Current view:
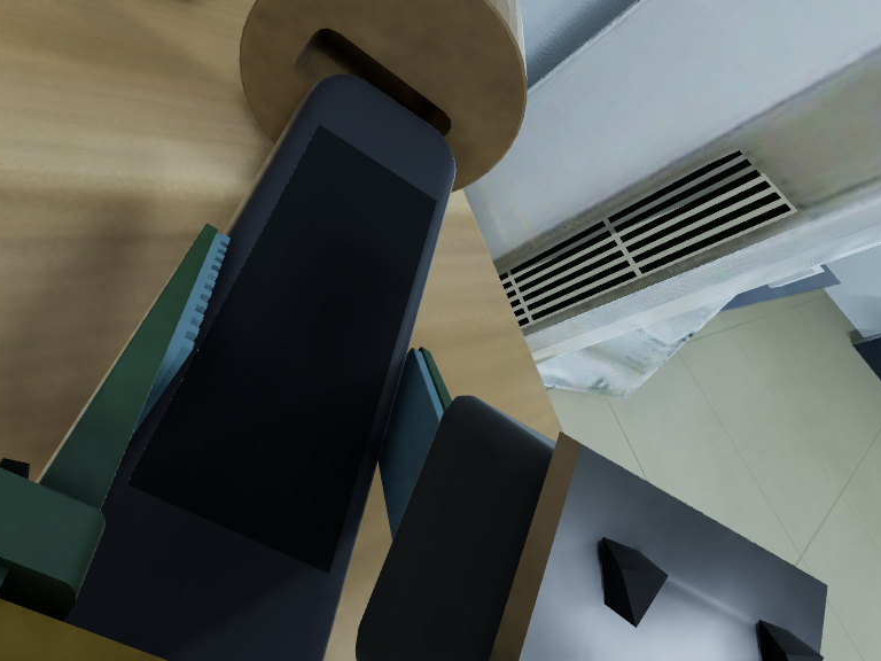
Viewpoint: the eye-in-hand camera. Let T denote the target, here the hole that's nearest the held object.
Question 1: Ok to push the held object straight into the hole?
Not yet. Tilt the held object's tail end 16° toward the viewer, pivoting on its leading end. Move the held object 8.3 mm to the left and 1.8 mm toward the viewer. Then guide it straight in.
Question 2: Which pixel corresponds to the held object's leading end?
(388, 113)
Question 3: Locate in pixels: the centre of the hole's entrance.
(372, 95)
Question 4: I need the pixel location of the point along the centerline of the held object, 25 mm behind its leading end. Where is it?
(366, 164)
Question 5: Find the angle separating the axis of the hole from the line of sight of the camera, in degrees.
35
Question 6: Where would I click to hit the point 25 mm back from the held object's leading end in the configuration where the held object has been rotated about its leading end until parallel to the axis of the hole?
(374, 153)
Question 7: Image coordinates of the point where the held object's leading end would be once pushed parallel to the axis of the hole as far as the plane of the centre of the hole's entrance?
(390, 106)
